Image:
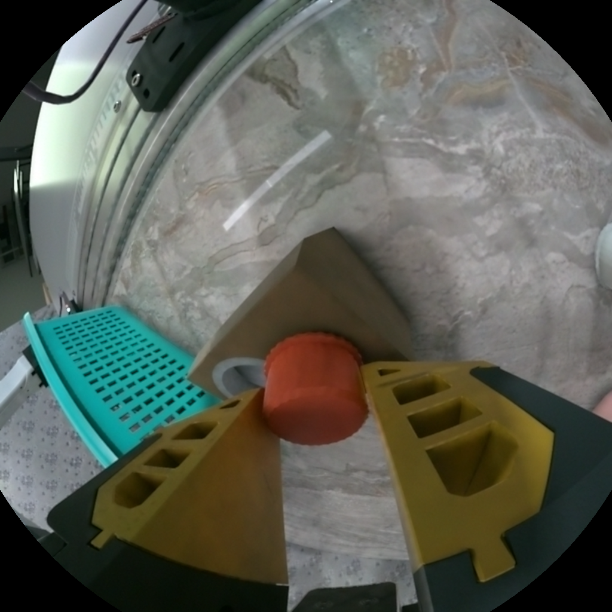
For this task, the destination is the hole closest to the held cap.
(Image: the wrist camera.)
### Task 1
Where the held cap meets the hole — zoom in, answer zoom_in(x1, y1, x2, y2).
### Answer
zoom_in(140, 130, 470, 460)
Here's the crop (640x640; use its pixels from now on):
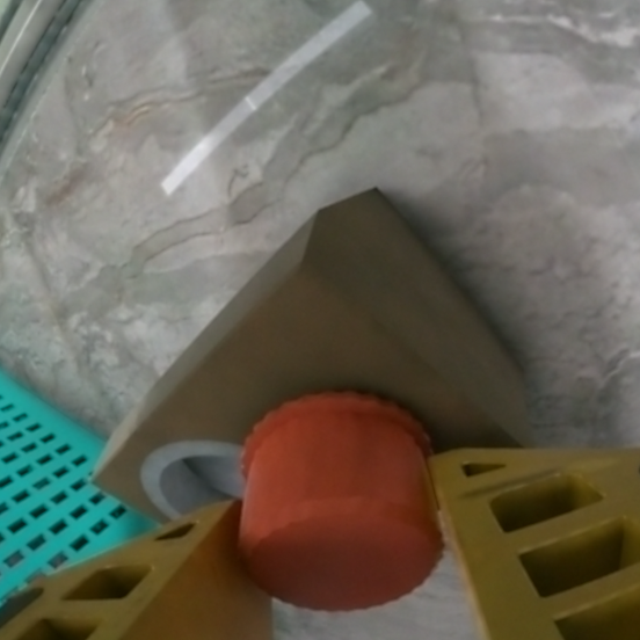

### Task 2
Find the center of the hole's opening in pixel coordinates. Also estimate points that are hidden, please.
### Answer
[235, 504]

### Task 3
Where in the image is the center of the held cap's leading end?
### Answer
[337, 467]

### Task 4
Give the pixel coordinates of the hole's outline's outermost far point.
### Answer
[232, 539]

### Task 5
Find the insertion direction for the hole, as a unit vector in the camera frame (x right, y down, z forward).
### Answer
[0.11, -0.62, 0.78]

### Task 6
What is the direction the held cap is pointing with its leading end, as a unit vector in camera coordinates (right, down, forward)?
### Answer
[-0.01, -0.51, 0.86]

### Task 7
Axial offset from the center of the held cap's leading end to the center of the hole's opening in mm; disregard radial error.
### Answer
4 mm

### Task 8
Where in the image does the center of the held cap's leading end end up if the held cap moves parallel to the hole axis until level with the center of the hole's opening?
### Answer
[339, 448]

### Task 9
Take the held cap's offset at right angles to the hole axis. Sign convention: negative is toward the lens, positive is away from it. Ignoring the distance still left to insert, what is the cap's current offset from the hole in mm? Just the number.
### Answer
-27

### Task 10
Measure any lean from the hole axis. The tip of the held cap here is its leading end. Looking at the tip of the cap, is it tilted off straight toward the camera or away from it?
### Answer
Away

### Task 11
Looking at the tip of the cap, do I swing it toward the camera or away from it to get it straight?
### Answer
Toward

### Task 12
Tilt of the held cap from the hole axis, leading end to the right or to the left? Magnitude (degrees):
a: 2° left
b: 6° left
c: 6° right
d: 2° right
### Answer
b
